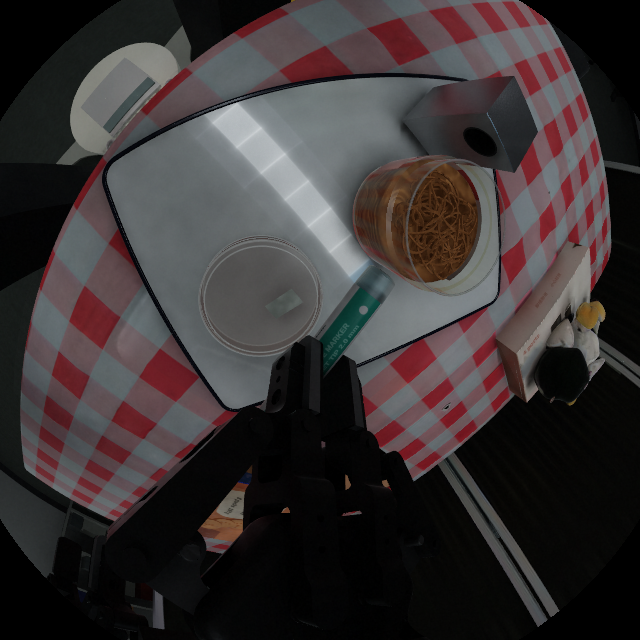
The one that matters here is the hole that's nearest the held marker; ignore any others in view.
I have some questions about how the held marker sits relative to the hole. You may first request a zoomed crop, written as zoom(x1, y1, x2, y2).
zoom(240, 90, 580, 430)
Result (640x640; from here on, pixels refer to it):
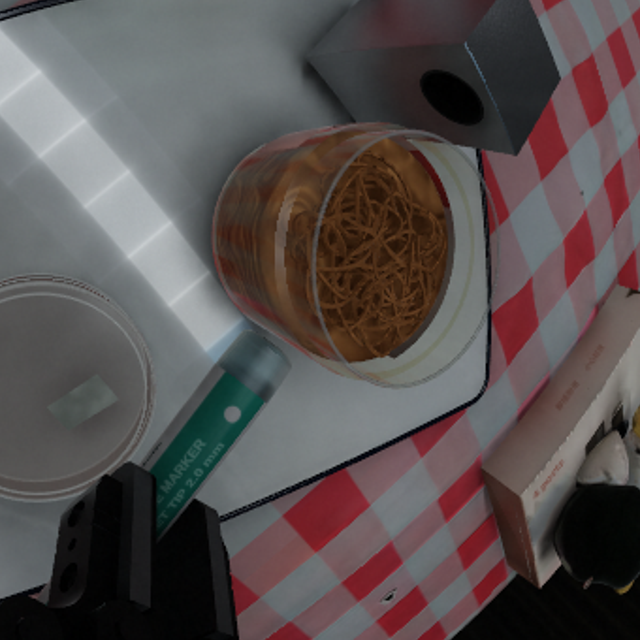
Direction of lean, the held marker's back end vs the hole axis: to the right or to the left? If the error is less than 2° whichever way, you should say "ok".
ok
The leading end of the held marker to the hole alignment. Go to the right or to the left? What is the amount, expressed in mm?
left, 0.7 mm
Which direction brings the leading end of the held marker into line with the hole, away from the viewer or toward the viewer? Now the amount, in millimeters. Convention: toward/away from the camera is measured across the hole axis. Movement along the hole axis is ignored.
away, 9.7 mm
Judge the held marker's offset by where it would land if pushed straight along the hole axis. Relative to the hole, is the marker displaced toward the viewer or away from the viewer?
Toward the viewer
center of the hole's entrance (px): (451, 98)
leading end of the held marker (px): (270, 345)
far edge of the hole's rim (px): (441, 112)
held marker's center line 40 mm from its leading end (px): (172, 472)
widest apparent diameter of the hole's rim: 66 px
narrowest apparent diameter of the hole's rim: 36 px
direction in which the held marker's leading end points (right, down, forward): [0.60, -0.79, -0.15]
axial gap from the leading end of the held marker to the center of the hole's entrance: 100.5 mm
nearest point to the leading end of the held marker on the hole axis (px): (266, 345)
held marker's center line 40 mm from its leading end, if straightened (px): (172, 469)
